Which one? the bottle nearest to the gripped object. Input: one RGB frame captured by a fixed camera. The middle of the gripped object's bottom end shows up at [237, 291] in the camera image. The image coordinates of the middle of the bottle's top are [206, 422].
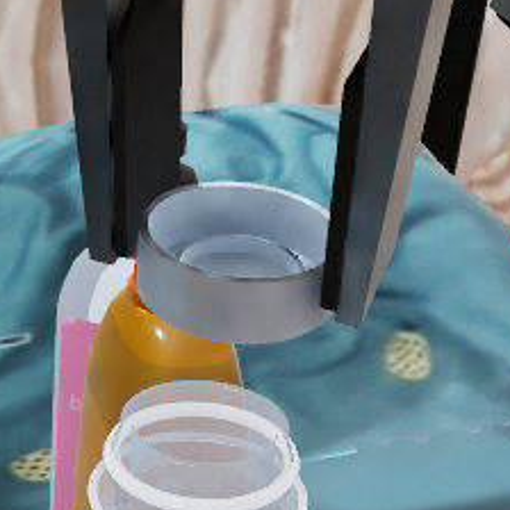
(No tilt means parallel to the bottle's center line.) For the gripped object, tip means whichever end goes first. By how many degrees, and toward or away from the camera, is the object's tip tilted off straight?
6 degrees, away from the camera.
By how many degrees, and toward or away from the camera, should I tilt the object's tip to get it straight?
6 degrees, toward the camera.
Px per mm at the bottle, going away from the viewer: 2.9
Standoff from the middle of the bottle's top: 2.52 cm
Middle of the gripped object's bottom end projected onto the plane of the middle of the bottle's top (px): [224, 418]
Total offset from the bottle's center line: 0.37 cm
